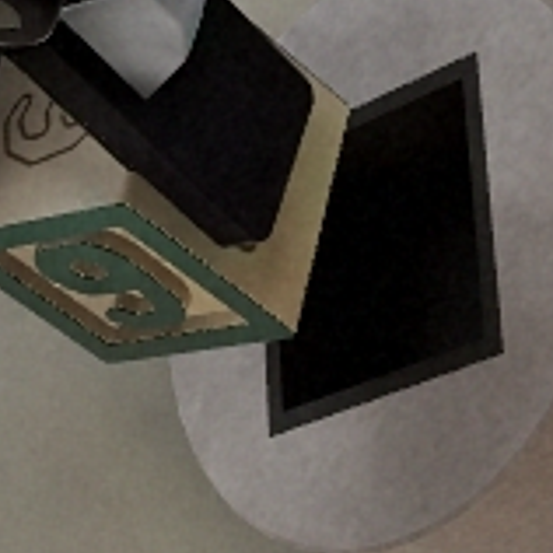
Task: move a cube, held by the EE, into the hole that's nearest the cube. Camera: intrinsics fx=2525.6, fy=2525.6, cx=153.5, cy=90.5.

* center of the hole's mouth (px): [371, 247]
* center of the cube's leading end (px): [229, 238]
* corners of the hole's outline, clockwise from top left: [270, 165], [462, 77], [484, 338], [282, 412]
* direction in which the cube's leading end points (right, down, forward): [0.64, 0.52, 0.57]
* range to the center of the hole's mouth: 31.2 cm
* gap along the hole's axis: 22 mm
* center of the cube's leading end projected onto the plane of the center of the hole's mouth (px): [358, 281]
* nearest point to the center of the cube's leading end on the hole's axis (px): [243, 202]
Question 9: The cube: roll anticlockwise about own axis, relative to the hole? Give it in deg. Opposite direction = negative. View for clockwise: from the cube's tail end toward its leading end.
-8
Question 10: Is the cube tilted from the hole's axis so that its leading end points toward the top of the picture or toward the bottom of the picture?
down
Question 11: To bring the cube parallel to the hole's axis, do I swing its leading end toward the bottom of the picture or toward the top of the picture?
up
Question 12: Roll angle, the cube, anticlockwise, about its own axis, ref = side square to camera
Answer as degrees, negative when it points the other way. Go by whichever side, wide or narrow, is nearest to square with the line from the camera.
+34
